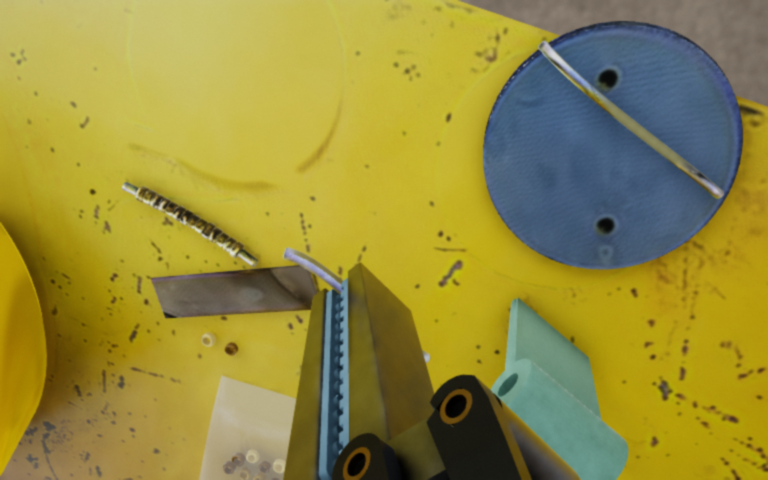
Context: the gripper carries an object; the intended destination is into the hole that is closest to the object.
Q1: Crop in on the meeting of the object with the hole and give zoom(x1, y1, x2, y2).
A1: zoom(410, 310, 560, 460)
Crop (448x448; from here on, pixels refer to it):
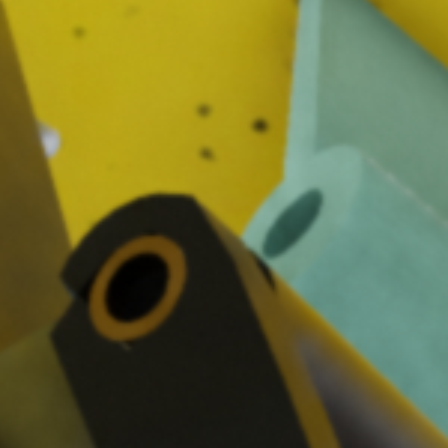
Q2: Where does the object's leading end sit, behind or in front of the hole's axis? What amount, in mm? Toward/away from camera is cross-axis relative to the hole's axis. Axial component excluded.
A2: 0 mm
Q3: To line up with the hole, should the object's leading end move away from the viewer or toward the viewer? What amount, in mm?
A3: 0 mm
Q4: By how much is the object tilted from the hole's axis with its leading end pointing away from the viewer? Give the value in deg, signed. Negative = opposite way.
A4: 23
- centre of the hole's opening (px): [292, 223]
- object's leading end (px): [51, 148]
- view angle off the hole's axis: 69 deg
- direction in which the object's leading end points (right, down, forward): [0.67, 0.61, 0.43]
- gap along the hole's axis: 25 mm
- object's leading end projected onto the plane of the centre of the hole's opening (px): [233, 299]
